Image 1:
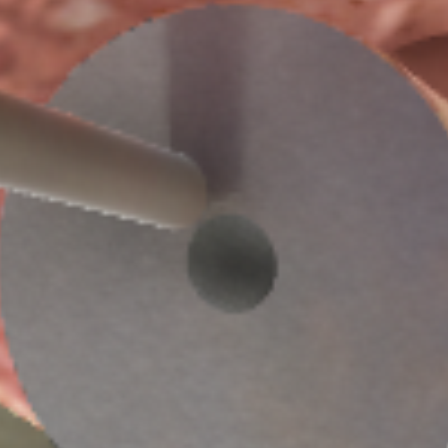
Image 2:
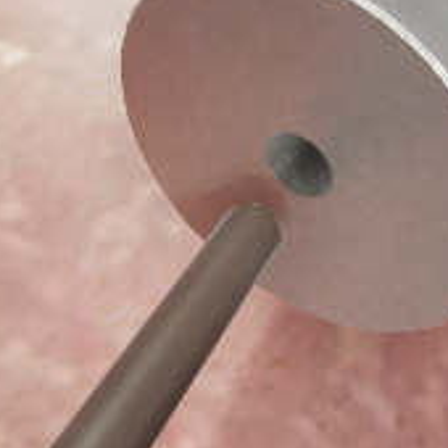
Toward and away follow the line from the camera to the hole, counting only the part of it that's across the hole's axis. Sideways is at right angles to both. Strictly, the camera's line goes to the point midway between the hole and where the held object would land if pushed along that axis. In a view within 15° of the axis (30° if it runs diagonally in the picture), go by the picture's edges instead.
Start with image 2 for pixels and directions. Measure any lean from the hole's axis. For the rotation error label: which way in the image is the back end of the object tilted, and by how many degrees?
Right, 5°
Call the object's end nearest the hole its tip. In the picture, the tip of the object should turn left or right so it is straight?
right
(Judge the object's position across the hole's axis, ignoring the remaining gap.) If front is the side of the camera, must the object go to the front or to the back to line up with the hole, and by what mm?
To the front, 5.7 mm.
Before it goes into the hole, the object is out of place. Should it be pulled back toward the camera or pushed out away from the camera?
Pulled back
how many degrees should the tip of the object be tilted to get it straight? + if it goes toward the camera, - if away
+4°
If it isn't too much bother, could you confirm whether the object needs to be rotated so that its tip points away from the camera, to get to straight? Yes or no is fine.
No
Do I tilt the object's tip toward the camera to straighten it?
Yes.
